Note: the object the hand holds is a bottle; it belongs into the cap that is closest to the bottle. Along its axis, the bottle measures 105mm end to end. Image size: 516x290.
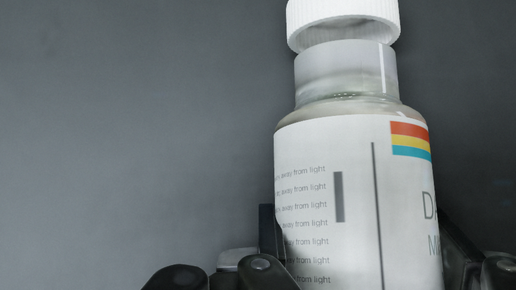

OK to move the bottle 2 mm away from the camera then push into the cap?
Yes. It's already straight, so go ahead.
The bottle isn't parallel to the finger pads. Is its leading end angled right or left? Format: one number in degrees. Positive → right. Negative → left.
-1
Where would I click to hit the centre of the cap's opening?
(342, 39)
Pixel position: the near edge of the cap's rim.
(341, 18)
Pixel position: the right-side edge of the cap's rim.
(393, 34)
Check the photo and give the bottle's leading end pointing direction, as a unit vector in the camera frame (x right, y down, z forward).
[-0.01, -0.96, 0.26]
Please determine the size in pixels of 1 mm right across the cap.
2.9
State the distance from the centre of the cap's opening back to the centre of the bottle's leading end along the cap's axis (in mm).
9 mm
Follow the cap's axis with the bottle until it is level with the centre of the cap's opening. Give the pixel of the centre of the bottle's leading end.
(342, 37)
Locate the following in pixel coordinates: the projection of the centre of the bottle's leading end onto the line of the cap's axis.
(344, 62)
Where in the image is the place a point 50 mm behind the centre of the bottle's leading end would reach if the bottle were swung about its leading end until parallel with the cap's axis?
(353, 204)
